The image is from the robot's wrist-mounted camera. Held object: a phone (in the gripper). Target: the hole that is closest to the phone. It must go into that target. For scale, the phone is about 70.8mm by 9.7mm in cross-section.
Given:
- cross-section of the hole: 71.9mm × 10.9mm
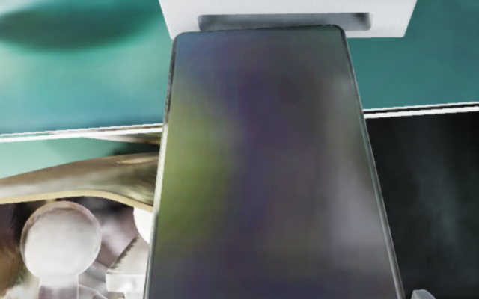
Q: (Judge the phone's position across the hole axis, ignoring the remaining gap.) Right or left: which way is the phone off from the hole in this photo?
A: It's off to the left.
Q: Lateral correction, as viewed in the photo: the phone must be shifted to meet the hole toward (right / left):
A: Right
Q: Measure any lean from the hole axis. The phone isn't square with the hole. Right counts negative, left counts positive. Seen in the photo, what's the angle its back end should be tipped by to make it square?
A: 4°
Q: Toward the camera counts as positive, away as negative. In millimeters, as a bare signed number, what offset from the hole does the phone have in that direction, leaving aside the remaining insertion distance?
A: -3.8
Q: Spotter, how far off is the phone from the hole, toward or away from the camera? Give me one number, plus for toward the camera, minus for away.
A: -3.8 mm
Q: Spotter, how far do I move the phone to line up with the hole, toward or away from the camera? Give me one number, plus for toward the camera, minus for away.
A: +3.8 mm
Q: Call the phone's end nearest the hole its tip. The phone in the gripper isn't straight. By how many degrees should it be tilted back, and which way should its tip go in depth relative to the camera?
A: 10°, tip toward the camera
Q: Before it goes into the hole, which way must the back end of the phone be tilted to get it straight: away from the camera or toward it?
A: The back end must be tilted 10° away from the camera.
